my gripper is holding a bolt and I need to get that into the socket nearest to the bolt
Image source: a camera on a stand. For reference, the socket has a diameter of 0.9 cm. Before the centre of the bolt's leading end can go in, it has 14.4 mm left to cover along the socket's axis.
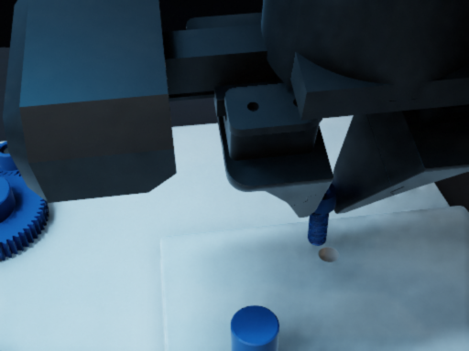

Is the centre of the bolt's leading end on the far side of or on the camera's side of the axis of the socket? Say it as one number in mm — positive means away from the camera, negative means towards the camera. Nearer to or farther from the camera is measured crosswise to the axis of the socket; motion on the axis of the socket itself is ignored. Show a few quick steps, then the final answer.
Lower end at [316, 239], socket at [328, 254]
Gap along the axis ≈ 14.4 mm
Pushed straight in, it lands at [314, 262]
Its miss has a component of 9.9 px towards the camera
Scale that way ≈ 1.63 px/mm
Offset = 9.9 / 1.63 = 6.1 mm
Answer: -6.1
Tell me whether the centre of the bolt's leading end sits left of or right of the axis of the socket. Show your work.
Lower end at [316, 239], socket at [328, 254]
Gap along the axis ≈ 14.4 mm
Pushed straight in, it lands at [314, 262]
Its miss has a component of 13.5 px left
Scale that way ≈ 2.27 px/mm
Offset = 13.5 / 2.27 = 5.9 mm
Answer: left
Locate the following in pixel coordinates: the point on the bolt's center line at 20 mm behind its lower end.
[320, 204]
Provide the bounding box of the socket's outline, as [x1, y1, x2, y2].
[318, 247, 338, 261]
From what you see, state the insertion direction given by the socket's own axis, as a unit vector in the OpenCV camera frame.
[0.01, 0.78, 0.63]
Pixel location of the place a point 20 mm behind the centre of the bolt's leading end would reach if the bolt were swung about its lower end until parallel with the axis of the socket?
[320, 204]
